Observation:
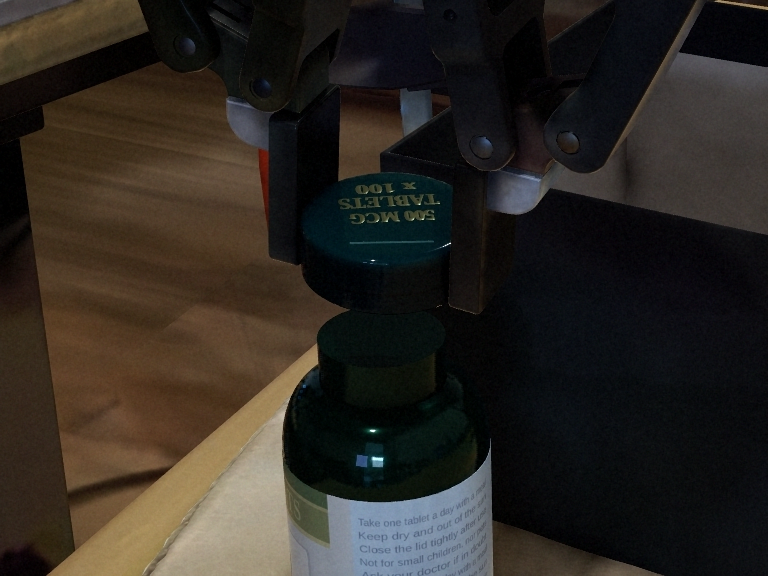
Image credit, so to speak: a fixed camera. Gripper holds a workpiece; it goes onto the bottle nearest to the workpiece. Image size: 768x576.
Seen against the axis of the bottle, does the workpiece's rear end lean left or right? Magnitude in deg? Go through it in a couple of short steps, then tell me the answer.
Lower end at [389, 267]
10 mm back along its center line: [389, 229]
If it were straight, that would be at [388, 227]
The difference has a component of 1.5 px right
At about 4.5 px/mm, that's 1.5 / 4.5 = 0.3 mm
Its rear end leans asin(0.3 / 10) = 2° that way, so its lower end points left
Answer: right, 2°

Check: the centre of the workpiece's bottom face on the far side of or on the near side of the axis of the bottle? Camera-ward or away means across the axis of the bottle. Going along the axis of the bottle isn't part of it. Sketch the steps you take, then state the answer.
Lower end at [389, 267], bottle at [381, 335]
Gap along the axis ≈ 24.2 mm
Pushed straight on, it lands at [393, 360]
Its miss has a component of 25.9 px to the near side
Scale that way ≈ 2.11 px/mm
Offset = 25.9 / 2.11 = 12.3 mm
Answer: near side

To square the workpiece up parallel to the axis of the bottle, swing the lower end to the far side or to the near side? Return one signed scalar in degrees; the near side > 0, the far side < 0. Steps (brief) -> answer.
If it were straight, the workpiece would be seen about 63° from end-on
It's seen about 58° from end-on
Its rear end leans 63 - 58 = 5° to the near side, so its lower end points to the far side
Answer: +5
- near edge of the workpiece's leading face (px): [392, 316]
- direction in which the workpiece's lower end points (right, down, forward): [0.01, 0.84, 0.54]
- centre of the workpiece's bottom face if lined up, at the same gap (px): [376, 243]
